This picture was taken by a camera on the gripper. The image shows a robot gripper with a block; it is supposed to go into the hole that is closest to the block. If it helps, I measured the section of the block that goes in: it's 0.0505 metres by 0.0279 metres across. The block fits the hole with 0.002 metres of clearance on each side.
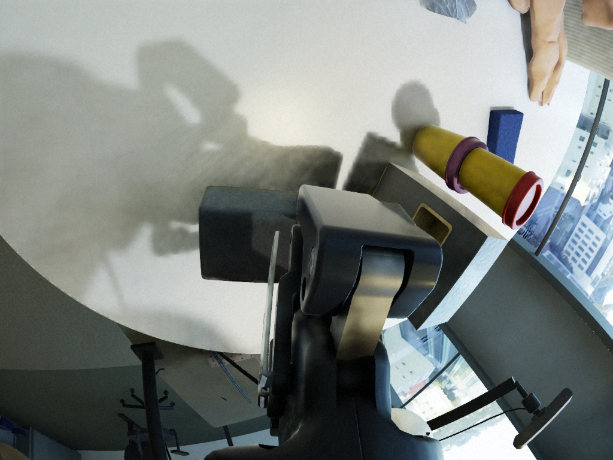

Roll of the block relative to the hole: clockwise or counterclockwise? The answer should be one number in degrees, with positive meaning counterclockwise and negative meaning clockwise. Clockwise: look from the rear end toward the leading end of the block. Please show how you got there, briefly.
Across its leading end, its midline runs from (384, 271) to (409, 213)
Matched to the hole, that would run from (384, 271) to (408, 213)
So it's rolled about 1° clockwise
Answer: -1
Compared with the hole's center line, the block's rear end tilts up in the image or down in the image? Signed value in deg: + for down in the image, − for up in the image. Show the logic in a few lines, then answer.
Leading end at (396, 244)
50 mm back along its center line: (326, 240)
If it were straight, that would be at (338, 239)
The difference has a component of 2.4 px down in the image
At about 1.69 px/mm, that's 2.4 / 1.69 = 1.4 mm
Its rear end leans asin(1.4 / 50) = 2° that way, so its leading end points up in the image
Answer: 2
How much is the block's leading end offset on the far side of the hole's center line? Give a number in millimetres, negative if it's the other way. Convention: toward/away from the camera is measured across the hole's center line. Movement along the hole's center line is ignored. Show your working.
Leading end at (396, 244), hole at (417, 246)
Gap along the axis ≈ 25.4 mm
Pushed straight in, it lands at (417, 246)
Its miss has a component of 0.5 px toward the camera
Scale that way ≈ 1.05 px/mm
Offset = 0.5 / 1.05 = 0.5 mm
Answer: -0.5
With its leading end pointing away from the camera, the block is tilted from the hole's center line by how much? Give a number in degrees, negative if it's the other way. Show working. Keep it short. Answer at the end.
If it were straight, the block would be seen about 41° from end-on
It's seen about 58° from end-on
Its rear end leans 58 - 41 = 17° away from the camera, so its leading end points toward the camera
Answer: -17
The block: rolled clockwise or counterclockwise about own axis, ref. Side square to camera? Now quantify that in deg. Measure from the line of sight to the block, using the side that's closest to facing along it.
clockwise, 36°
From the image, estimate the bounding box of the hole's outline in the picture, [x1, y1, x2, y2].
[388, 205, 450, 288]
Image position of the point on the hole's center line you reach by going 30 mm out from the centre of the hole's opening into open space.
(391, 244)
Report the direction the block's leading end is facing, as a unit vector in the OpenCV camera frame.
[0.97, 0.06, 0.23]
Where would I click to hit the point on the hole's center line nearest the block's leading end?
(395, 245)
